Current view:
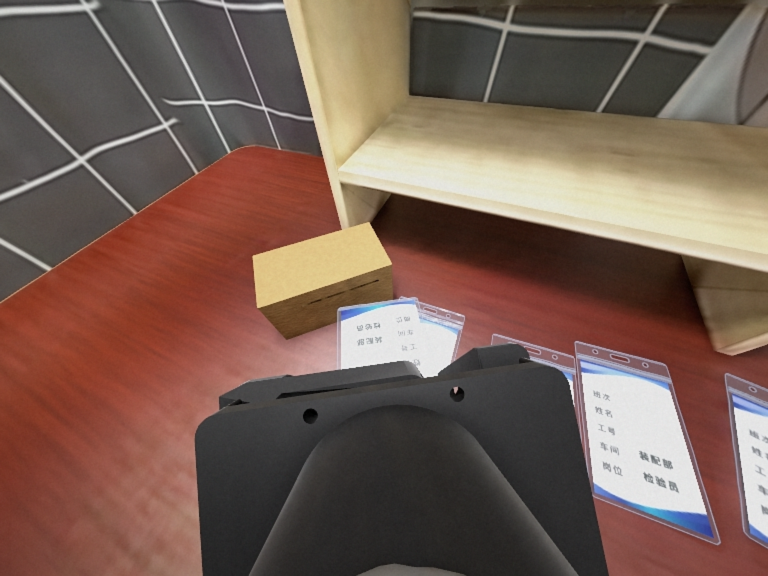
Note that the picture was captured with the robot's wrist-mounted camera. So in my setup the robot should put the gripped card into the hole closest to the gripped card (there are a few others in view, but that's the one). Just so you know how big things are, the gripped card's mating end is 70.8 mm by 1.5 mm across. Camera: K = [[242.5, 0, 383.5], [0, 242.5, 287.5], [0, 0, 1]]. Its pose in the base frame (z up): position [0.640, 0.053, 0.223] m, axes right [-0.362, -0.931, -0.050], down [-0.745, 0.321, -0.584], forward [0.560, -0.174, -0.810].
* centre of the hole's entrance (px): (341, 292)
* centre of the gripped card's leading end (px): (377, 302)
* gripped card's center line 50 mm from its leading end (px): (384, 354)
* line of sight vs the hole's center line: 53.1°
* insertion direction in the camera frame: [-0.36, -0.75, 0.56]
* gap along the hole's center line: 20.5 mm
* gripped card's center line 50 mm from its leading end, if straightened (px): (400, 353)
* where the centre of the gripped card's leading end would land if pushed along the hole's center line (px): (369, 285)
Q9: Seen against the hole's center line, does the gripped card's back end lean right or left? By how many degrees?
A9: left, 13.6°
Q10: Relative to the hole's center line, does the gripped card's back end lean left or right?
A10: left
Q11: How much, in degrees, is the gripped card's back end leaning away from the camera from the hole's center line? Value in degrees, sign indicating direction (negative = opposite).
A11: -6.5
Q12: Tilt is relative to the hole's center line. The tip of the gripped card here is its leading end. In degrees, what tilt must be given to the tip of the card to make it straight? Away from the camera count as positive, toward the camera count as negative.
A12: -6.5°
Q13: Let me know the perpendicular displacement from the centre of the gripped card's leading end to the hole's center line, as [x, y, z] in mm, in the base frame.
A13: [0.0, 27.0, 2.7]
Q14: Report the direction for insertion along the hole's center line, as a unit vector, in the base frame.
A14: [1.00, 0.00, 0.00]
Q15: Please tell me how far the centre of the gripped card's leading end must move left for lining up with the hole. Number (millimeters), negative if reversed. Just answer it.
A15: 26.7
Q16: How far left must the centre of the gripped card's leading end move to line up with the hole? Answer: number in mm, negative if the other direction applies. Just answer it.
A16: 26.7
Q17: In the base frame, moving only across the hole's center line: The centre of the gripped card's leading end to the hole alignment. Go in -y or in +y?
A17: +y
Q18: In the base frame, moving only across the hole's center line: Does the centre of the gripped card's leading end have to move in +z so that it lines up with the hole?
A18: yes
